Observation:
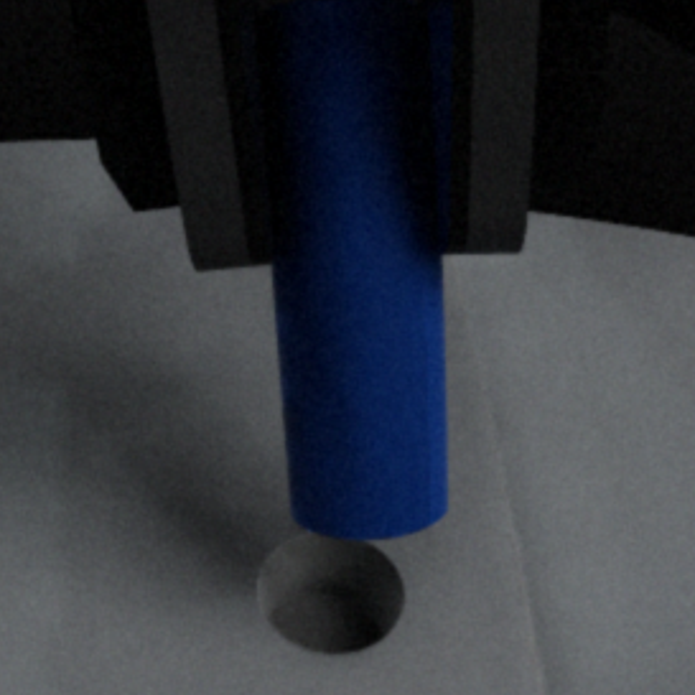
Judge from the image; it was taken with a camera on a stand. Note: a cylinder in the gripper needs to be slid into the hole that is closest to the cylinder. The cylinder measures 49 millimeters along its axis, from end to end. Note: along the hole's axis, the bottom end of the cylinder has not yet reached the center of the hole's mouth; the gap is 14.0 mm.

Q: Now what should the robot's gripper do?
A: Swing the cylinder's upper end 12° right and 28° to the near side, pivoting on its leading end. Shift the cylinder 2.6 mm left and 0.6 mm to the near side. Then guide it straight in.

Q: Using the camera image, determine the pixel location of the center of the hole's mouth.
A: [331, 589]

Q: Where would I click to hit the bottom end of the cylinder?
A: [369, 511]

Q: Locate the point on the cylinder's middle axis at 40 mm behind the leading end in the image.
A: [347, 107]

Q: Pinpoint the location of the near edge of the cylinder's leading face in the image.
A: [356, 542]

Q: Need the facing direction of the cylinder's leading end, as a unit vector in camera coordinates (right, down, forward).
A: [0.06, 0.93, 0.36]

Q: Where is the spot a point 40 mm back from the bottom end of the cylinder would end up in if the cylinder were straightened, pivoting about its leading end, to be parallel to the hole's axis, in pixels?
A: [436, 145]

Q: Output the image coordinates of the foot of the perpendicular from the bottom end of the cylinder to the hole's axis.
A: [343, 511]

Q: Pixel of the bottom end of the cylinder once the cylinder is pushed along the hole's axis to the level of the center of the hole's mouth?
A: [354, 589]
